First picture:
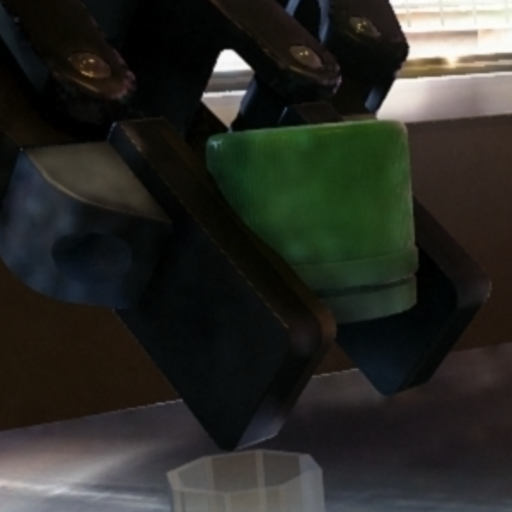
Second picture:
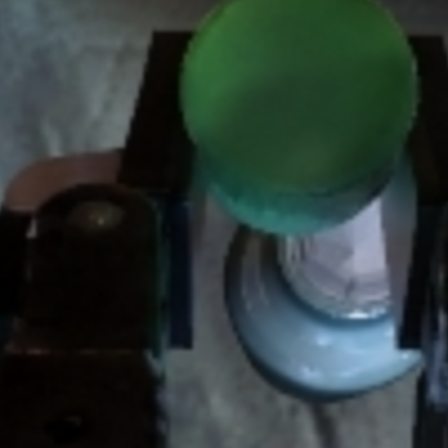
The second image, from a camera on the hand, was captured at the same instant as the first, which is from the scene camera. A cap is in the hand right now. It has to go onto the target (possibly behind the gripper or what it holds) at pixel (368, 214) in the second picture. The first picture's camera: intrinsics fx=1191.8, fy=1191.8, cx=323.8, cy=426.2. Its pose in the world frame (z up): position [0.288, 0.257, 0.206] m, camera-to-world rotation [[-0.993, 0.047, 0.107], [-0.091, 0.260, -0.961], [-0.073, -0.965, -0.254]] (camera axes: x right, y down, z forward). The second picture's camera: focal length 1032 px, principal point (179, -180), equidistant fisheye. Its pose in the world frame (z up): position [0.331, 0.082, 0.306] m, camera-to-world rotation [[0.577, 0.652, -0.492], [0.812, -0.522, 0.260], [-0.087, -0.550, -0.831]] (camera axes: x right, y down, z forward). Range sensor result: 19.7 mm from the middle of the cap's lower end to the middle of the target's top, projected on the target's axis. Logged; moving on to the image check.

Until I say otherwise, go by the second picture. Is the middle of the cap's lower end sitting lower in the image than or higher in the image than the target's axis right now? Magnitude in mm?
6.2 mm higher

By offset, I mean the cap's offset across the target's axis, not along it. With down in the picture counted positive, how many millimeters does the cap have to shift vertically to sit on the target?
6.2 mm

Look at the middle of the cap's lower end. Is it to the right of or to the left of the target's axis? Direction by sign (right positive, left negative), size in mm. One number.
-10.3

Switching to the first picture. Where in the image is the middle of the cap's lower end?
(320, 309)

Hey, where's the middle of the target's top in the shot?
(243, 470)

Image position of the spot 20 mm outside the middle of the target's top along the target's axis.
(228, 318)

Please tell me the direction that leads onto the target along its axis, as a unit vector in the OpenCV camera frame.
[0.07, 0.96, 0.25]

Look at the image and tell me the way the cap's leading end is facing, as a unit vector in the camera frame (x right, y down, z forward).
[0.08, 0.96, 0.26]

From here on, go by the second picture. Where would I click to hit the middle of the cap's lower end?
(295, 138)

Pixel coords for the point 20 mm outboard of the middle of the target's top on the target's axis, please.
(382, 181)

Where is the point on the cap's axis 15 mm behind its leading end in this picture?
(298, 102)

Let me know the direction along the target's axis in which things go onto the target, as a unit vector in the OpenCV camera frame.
[0.09, 0.55, 0.83]

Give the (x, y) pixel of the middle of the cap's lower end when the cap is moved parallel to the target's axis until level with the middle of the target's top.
(293, 175)

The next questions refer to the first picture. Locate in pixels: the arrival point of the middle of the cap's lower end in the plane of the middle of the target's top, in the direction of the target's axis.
(331, 456)

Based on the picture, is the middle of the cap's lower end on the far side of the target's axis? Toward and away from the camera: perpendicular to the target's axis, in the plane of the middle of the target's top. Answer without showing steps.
yes
